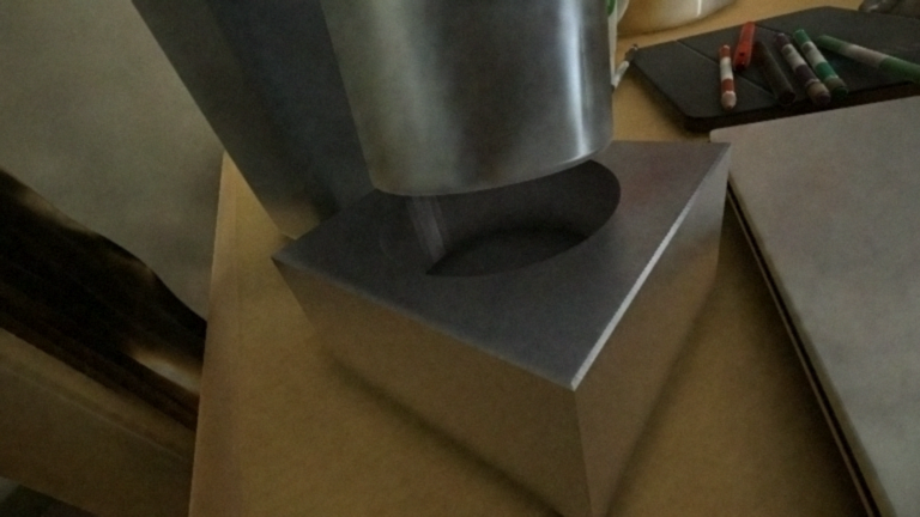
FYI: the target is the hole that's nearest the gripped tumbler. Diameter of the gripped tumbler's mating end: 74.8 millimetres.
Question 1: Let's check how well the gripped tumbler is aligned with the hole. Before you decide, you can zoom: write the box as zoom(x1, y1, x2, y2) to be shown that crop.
zoom(250, 0, 720, 470)
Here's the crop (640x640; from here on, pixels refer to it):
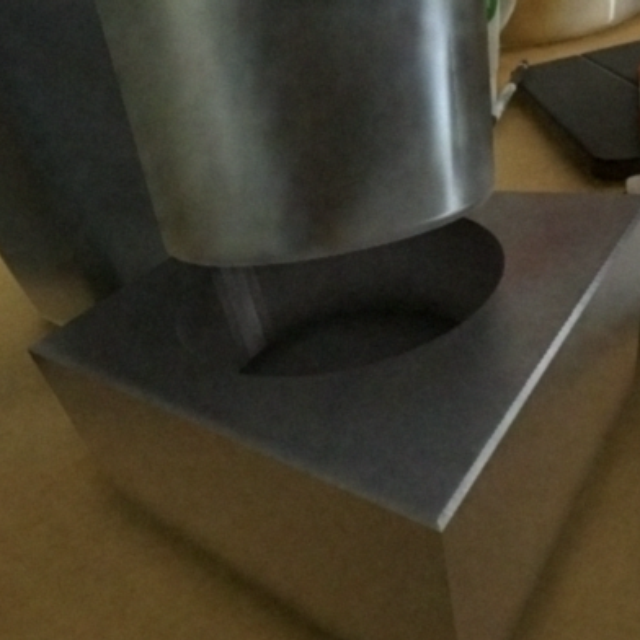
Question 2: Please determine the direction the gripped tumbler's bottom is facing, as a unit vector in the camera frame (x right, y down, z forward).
[0.19, 0.90, 0.40]
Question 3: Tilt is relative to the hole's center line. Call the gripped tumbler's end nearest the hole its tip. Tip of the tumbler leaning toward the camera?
Yes
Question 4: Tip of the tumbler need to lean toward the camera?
No
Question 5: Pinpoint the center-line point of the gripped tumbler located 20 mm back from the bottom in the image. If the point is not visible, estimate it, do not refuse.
(309, 127)
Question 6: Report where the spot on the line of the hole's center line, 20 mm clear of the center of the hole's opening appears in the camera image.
(313, 197)
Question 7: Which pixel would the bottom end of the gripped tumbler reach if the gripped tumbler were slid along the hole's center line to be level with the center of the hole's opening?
(336, 271)
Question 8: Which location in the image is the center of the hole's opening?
(330, 275)
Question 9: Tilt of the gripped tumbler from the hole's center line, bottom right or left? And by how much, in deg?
3° left
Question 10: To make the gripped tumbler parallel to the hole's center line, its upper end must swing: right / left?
left
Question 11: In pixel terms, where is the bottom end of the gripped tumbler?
(324, 218)
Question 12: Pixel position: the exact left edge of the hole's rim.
(177, 311)
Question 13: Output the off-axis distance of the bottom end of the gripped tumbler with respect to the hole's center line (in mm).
2
